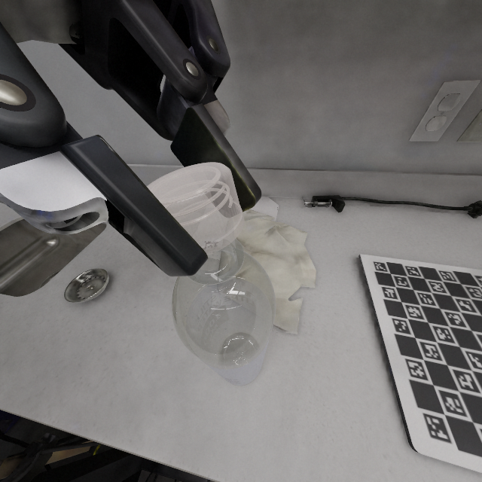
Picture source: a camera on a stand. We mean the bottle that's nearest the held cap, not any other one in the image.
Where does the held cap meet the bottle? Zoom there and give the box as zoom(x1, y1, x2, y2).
zoom(110, 160, 290, 340)
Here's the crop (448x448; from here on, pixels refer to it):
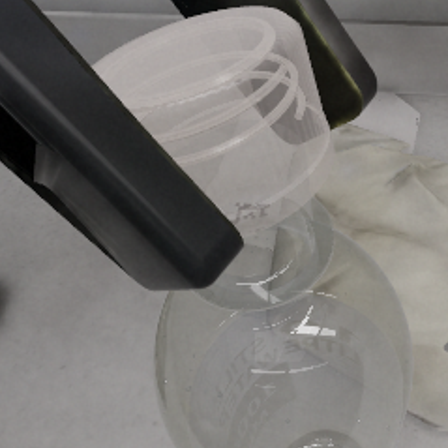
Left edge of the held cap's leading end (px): (142, 205)
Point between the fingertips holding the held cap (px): (274, 188)

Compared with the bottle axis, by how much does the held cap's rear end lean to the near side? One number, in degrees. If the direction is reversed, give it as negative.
-7

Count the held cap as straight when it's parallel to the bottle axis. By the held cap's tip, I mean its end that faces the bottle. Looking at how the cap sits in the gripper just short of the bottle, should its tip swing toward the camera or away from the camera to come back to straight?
Its tip should swing 7° away from the camera.
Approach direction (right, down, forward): [0.05, 0.69, 0.72]
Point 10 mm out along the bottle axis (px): (245, 197)
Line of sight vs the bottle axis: 41°
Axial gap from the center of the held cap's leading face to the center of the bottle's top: 19.9 mm
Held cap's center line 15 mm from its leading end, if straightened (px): (214, 84)

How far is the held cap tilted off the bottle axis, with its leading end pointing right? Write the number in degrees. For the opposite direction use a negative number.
8
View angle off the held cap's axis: 57°
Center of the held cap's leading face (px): (237, 169)
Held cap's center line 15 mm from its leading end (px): (197, 82)

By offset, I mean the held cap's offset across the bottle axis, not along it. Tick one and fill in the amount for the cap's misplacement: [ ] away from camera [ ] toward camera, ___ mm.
Toward camera, 3.8 mm

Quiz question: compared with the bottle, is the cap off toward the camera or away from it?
Toward it
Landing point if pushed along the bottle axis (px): (258, 247)
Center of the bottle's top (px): (255, 232)
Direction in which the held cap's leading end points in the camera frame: [0.22, 0.72, 0.66]
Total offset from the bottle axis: 3.8 mm
